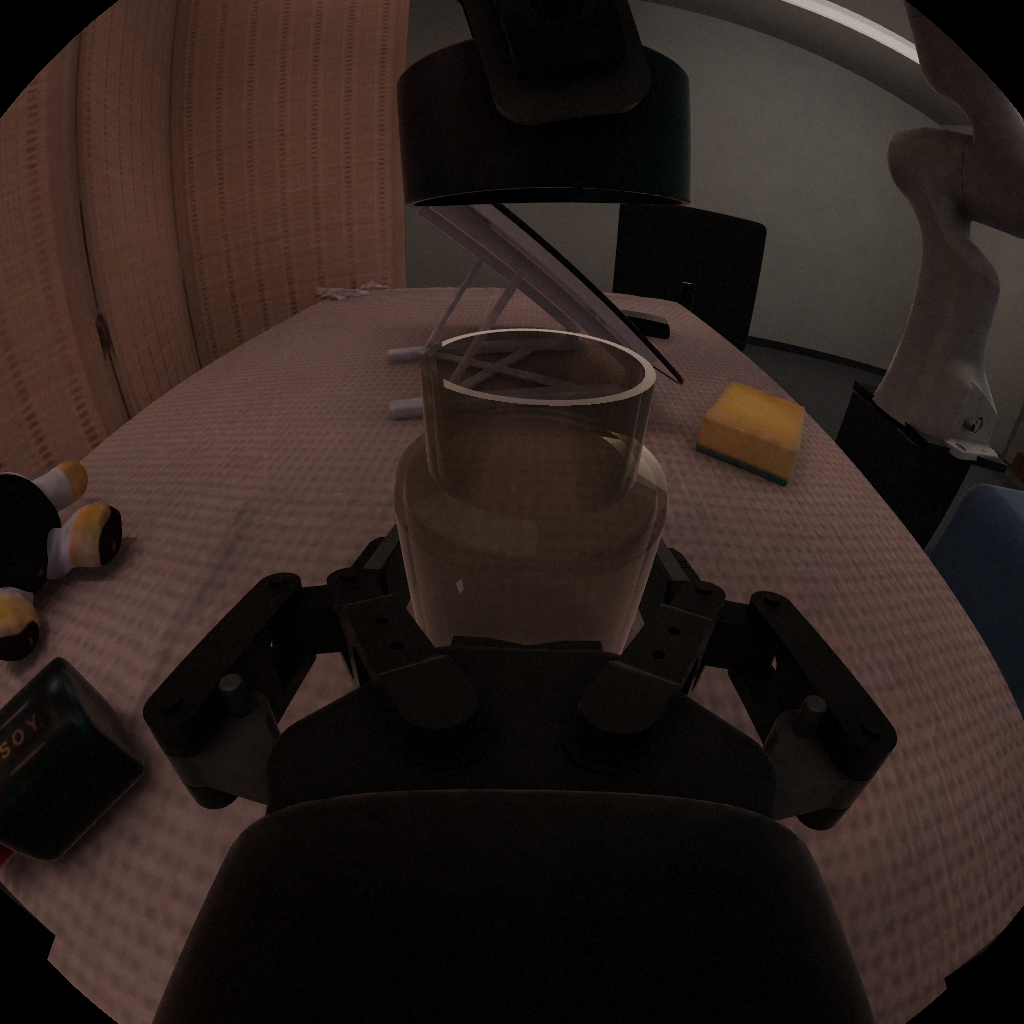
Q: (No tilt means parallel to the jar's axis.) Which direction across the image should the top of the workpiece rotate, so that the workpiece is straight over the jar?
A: Right

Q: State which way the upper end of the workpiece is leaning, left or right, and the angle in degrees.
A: Left, 4 degrees

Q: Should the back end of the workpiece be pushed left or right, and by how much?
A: Right, 4°
